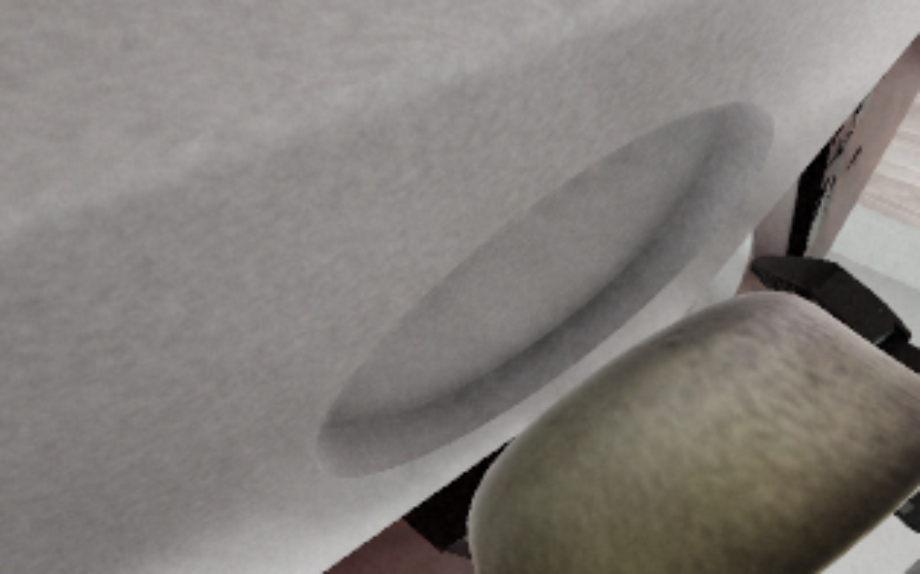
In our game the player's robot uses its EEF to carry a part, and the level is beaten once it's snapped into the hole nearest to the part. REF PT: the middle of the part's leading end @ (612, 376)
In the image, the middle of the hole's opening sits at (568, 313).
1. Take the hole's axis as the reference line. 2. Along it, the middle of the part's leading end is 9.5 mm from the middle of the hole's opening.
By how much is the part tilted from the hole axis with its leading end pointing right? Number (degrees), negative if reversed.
4

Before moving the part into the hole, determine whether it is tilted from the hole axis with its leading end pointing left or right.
Right
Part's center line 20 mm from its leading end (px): (665, 453)
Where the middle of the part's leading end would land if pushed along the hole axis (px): (586, 343)

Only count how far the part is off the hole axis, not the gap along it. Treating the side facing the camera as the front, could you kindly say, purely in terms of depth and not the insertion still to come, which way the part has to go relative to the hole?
Toward the front

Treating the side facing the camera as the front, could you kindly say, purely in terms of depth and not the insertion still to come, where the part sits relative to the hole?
Behind it
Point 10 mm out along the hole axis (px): (604, 359)
